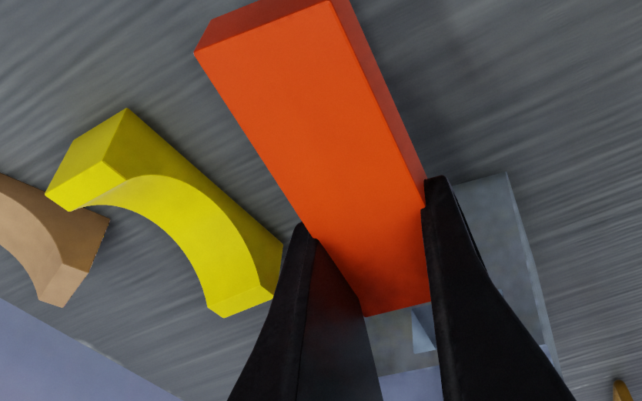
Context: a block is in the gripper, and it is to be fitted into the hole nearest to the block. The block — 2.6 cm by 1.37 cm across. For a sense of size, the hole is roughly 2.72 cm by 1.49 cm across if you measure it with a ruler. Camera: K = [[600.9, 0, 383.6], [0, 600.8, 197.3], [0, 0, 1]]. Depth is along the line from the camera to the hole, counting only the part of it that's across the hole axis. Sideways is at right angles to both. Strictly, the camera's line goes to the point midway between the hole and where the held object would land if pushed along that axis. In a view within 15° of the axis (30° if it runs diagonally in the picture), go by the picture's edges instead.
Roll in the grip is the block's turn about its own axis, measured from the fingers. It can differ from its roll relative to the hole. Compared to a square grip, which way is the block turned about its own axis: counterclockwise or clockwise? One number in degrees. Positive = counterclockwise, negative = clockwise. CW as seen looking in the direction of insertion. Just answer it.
1
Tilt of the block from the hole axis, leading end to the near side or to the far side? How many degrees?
Near side, 5°
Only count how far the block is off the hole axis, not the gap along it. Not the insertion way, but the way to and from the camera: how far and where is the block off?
2 mm too close to the camera
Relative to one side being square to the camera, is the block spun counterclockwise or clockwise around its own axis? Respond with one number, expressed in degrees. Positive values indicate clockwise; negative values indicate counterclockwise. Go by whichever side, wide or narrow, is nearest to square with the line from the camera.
19
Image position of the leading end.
[413, 285]
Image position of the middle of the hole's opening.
[458, 320]
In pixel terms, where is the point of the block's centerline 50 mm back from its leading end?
[328, 128]
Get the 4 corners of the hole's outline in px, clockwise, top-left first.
[411, 308], [502, 288], [510, 334], [413, 354]
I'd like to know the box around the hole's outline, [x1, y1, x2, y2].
[411, 288, 510, 354]
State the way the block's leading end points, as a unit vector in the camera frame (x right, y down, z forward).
[0.37, 0.71, 0.60]
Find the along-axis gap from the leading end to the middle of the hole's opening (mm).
25 mm
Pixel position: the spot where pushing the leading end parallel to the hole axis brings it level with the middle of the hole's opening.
[442, 336]
